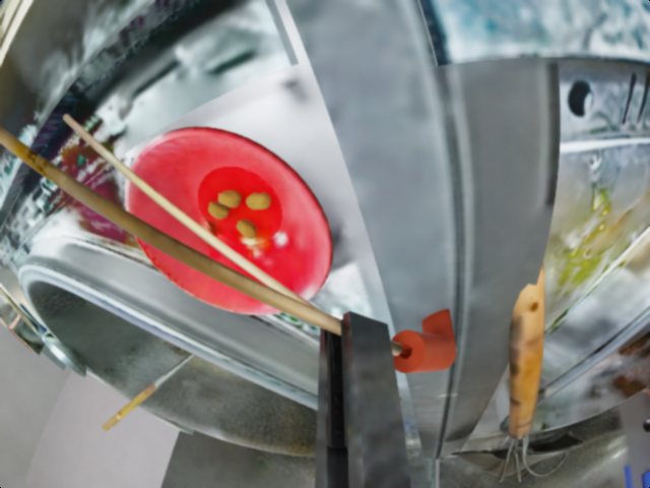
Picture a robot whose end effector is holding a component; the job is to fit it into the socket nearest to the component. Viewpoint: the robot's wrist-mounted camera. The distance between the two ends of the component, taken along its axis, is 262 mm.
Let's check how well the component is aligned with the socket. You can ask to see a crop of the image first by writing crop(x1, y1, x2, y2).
crop(340, 300, 450, 410)
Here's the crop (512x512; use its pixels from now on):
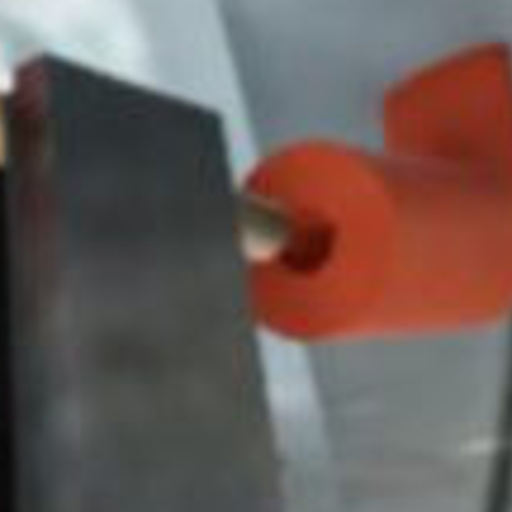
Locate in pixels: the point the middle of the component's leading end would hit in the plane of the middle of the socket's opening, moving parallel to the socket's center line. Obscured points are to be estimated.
(283, 235)
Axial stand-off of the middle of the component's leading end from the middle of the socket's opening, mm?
2 mm
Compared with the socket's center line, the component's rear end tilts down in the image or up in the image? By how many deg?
Unclear from this view: probably between 24° up and 14° down. I'd look again from closer, or from another side.
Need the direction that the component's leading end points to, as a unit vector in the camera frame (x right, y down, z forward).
[0.79, 0.46, 0.40]
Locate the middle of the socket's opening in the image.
(305, 240)
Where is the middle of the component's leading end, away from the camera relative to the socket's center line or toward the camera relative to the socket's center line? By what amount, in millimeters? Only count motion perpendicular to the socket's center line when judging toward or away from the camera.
Away, 3 mm
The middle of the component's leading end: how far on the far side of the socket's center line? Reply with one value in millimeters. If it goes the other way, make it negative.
3
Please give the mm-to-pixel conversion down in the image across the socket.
9.2
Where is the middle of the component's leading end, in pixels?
(271, 234)
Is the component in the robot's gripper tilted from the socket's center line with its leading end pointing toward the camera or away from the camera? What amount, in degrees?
Unclear from this view: somewhere between 18° toward and 19° away. A closer look or another angle would help.
